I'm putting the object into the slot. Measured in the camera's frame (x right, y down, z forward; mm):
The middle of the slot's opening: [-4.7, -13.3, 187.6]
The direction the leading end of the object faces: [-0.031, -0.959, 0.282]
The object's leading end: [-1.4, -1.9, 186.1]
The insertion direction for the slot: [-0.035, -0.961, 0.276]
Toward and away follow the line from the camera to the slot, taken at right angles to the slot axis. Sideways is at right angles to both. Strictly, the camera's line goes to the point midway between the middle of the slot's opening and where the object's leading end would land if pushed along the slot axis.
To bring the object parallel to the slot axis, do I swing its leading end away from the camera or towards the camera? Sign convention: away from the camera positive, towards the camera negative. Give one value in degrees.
0
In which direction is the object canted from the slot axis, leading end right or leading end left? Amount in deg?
0°
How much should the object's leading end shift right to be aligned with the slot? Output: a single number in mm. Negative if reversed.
-3.0
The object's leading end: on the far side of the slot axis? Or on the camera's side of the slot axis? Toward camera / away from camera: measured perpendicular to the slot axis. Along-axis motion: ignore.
Far side
